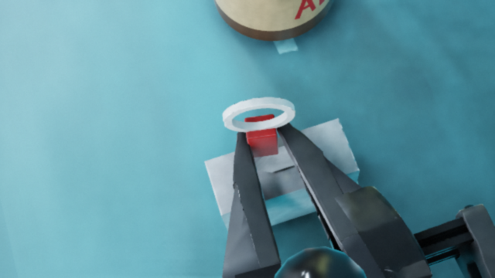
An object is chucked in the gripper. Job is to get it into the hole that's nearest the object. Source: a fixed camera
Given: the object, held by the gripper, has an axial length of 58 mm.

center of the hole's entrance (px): (284, 158)
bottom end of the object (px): (263, 146)
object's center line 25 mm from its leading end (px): (260, 128)
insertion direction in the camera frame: [0.07, 0.35, 0.93]
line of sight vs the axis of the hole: 19 deg
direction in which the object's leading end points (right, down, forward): [0.07, 0.33, 0.94]
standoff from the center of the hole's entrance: 2.8 mm
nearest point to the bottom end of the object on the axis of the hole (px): (284, 156)
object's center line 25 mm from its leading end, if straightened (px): (260, 127)
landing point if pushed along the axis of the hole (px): (264, 148)
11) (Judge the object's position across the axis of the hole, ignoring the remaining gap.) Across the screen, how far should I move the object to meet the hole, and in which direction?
9.4 mm to the right
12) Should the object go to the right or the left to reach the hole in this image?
The right
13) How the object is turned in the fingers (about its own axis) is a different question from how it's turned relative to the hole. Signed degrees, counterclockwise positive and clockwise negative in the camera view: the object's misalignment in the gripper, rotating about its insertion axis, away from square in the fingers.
-12°
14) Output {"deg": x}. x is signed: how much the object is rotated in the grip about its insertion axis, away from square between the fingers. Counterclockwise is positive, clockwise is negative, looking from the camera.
{"deg": -12}
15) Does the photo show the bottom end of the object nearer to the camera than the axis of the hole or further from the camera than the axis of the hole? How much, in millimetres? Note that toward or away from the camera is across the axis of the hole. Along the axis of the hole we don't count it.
6.3 mm further
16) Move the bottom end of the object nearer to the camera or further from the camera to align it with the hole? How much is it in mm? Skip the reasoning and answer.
6.3 mm nearer
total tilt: 2 deg
